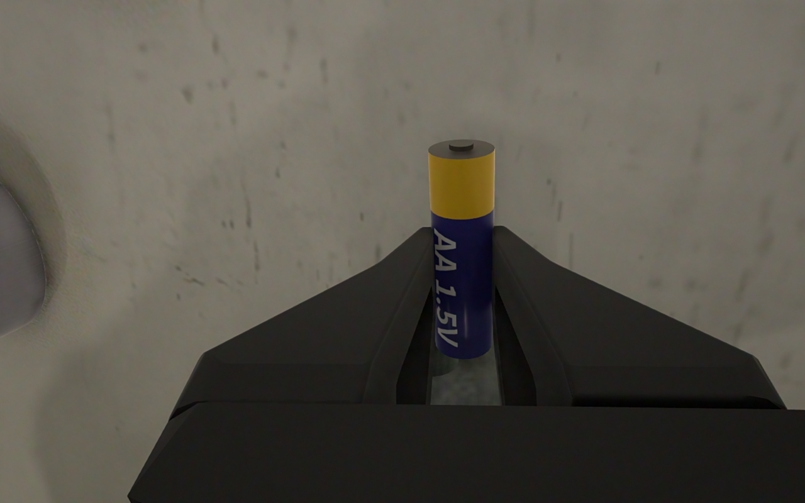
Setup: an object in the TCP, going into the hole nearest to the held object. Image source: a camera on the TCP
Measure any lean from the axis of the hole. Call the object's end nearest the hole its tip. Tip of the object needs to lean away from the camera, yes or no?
No
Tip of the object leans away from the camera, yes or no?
Yes
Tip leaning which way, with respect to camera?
Away from the camera.
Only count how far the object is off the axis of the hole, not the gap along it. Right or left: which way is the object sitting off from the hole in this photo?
right
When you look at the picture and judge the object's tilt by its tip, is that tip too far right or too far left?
The tip is too far right.
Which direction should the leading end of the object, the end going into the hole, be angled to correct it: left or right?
left
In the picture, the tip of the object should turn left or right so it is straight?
left
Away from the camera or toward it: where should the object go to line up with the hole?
Toward it
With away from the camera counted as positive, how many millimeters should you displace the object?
-2.8 mm
